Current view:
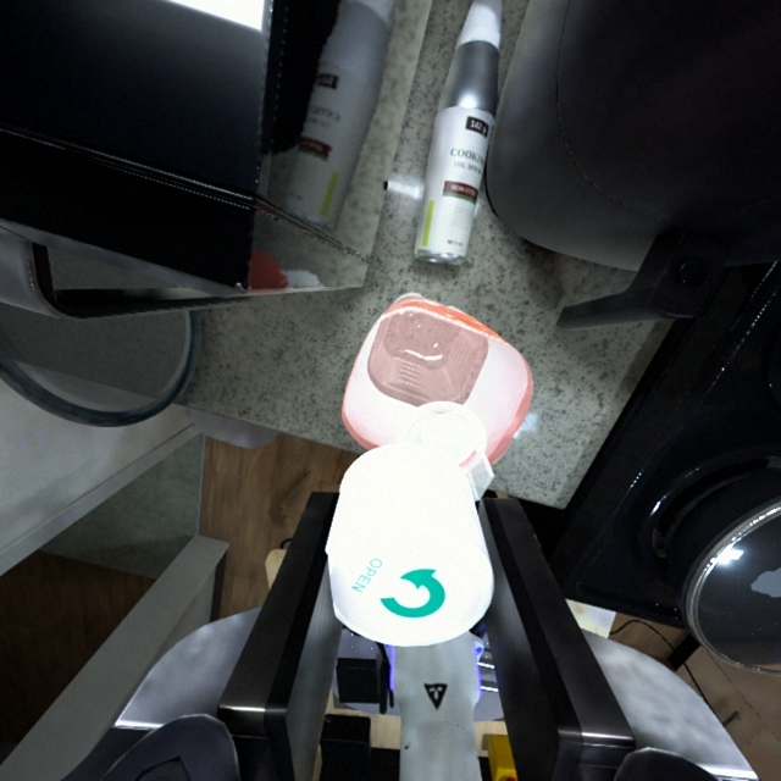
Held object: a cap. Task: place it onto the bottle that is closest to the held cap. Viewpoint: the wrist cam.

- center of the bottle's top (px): (452, 475)
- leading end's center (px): (405, 499)
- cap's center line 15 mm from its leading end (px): (404, 551)
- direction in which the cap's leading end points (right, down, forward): [0.06, -0.33, 0.94]
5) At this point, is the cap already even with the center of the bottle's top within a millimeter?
no
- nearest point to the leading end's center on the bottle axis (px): (462, 525)
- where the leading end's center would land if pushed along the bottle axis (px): (406, 454)
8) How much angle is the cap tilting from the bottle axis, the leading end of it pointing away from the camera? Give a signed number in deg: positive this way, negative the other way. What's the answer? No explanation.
0
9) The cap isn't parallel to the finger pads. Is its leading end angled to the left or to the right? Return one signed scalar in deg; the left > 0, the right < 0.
0
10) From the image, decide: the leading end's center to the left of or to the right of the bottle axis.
left
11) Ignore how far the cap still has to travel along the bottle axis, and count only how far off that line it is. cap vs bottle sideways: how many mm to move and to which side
13.0 mm, right
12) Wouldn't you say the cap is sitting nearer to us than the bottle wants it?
Yes
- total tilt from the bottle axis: 0 deg
